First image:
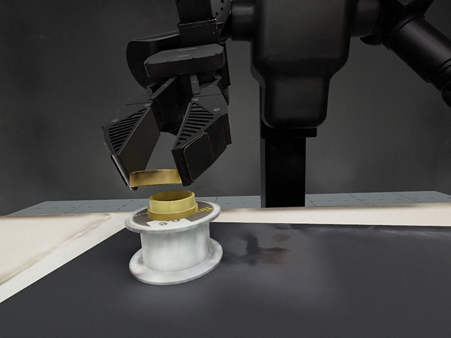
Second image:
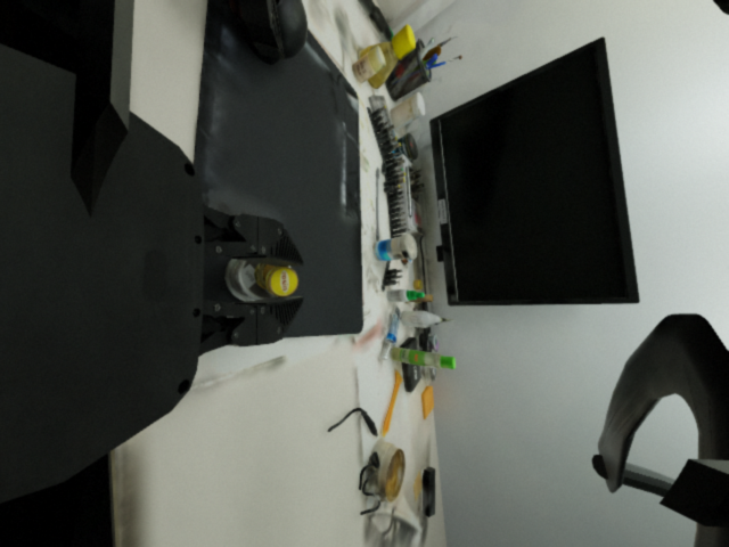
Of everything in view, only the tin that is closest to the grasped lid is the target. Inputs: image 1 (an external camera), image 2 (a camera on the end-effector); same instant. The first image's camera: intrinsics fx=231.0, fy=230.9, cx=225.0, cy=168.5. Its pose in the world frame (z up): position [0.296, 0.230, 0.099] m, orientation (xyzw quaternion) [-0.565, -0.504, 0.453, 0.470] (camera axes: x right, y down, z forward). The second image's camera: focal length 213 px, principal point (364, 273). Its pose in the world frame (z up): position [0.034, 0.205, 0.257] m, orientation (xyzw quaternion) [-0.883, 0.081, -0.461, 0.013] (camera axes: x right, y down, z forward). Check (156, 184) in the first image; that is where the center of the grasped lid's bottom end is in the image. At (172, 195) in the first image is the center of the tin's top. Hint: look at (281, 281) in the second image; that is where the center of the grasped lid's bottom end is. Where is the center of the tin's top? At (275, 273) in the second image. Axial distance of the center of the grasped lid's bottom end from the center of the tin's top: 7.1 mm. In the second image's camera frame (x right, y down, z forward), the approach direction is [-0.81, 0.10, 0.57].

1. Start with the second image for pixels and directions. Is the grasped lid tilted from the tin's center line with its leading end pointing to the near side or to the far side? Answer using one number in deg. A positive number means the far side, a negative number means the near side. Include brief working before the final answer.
Leading end at (281, 281)
10 mm back along its center line: (285, 281)
If it were straight, that would be at (287, 280)
The difference has a component of 2.1 px to the near side
At about 0.92 px/mm, that's 2.1 / 0.92 = 2.3 mm
Its rear end leans asin(2.3 / 10) = 13° that way, so its leading end points to the far side
Final answer: 13
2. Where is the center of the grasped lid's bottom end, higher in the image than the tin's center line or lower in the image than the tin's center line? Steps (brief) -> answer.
Leading end at (281, 281), tin at (275, 273)
Gap along the axis ≈ 7.1 mm
Pushed straight on, it lands at (277, 282)
Its miss has a component of 8.5 px toward the bottom of the picture
Scale that way ≈ 1.01 px/mm
Offset = 8.5 / 1.01 = 8.4 mm
Final answer: Lower
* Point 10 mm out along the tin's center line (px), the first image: (171, 179)
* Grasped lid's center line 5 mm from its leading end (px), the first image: (156, 176)
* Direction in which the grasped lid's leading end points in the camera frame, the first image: [0.08, 0.99, -0.07]
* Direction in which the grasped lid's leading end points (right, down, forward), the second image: [-0.67, 0.04, 0.74]
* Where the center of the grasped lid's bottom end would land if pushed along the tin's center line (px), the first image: (157, 196)
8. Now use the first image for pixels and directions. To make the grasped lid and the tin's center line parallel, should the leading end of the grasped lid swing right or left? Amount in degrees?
Right, 1°
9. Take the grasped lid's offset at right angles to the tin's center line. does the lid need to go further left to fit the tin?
no
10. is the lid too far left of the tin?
yes
